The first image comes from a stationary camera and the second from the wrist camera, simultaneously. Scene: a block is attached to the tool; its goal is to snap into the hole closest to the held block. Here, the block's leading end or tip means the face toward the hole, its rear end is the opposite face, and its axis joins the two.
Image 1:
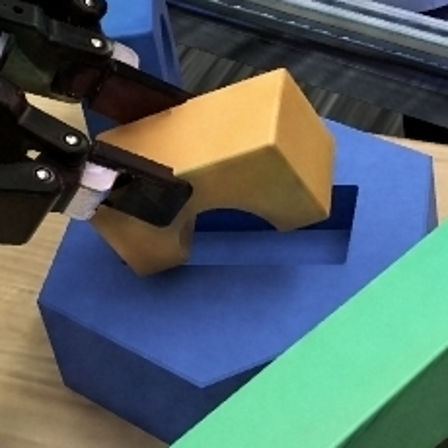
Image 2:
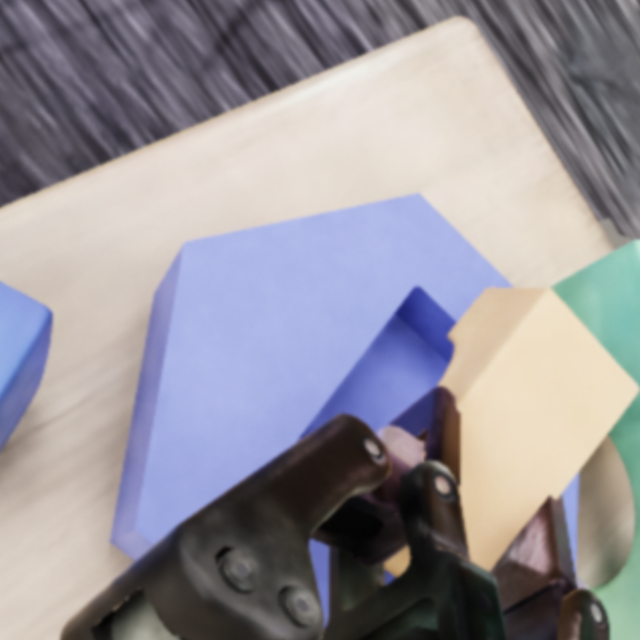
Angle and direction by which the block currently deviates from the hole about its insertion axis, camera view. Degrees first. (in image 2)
2.2° counterclockwise
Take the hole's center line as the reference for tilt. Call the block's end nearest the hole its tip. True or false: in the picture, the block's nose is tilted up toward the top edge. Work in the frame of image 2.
True
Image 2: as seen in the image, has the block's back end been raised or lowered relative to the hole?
it's been lowered.
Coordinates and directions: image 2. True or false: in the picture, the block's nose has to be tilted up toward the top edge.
False
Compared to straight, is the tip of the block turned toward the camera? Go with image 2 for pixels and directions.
No
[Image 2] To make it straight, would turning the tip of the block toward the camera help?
Yes
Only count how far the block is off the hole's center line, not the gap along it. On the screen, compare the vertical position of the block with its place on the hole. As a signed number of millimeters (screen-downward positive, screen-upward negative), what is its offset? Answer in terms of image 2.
+6.5 mm
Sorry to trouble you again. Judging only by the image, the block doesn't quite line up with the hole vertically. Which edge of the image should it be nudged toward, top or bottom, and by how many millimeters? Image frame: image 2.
Top, 6.5 mm
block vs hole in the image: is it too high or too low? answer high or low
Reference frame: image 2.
low
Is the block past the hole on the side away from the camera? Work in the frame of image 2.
Yes
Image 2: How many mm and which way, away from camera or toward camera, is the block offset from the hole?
6.7 mm away from the camera.
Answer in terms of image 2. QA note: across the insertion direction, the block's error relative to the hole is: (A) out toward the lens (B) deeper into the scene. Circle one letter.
B
